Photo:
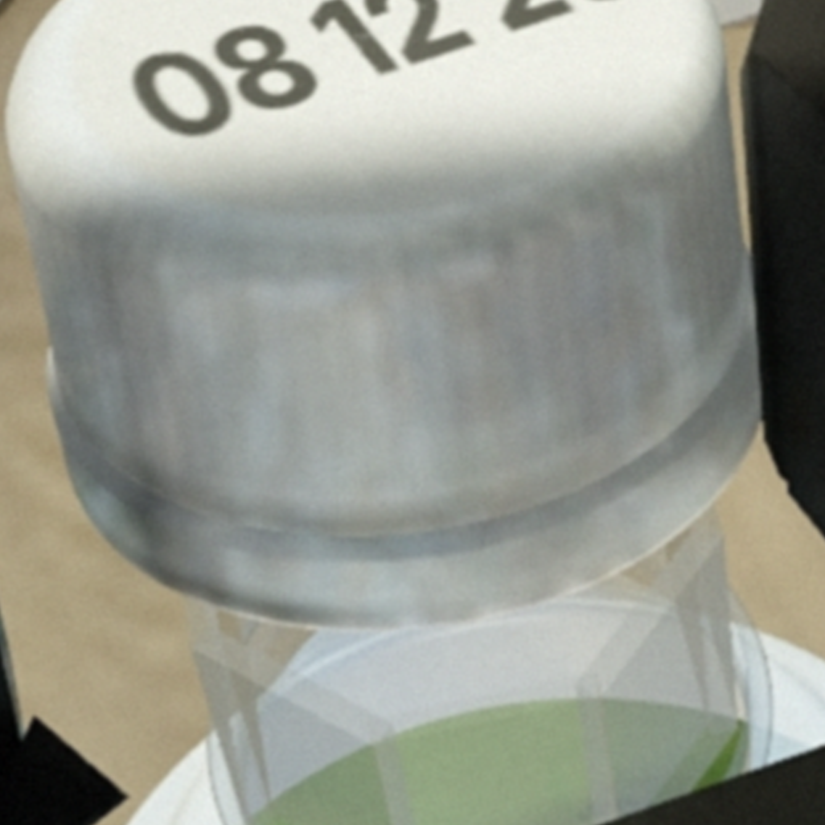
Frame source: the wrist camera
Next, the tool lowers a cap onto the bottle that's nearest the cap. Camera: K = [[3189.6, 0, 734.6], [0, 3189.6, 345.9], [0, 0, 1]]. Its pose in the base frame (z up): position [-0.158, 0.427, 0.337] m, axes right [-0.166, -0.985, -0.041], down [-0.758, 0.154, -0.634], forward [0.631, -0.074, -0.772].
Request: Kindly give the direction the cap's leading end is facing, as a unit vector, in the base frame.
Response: [-0.20, 0.02, -0.98]

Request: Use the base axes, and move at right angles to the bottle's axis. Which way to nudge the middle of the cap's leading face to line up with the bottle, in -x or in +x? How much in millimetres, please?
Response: 1.6 mm -x

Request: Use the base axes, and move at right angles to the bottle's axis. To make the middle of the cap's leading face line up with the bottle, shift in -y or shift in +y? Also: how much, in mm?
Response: 0.2 mm -y

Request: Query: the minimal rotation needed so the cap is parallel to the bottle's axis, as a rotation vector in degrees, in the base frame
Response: [-1, -11, 0]

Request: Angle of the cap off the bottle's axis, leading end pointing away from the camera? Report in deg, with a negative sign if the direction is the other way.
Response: -11

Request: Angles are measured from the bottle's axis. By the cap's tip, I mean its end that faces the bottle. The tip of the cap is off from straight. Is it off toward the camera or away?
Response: toward

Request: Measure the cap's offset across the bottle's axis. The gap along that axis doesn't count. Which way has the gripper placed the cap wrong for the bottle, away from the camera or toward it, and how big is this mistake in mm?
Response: Away from the camera, 1.7 mm.

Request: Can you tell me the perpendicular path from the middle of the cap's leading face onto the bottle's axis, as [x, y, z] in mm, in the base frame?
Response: [-1.6, -0.2, 0.0]
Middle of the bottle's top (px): [441, 503]
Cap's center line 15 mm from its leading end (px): [379, 150]
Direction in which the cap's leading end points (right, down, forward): [0.06, 0.77, 0.63]
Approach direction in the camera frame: [0.04, 0.63, 0.77]
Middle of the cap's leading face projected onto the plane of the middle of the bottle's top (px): [433, 476]
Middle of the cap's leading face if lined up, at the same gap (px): [430, 441]
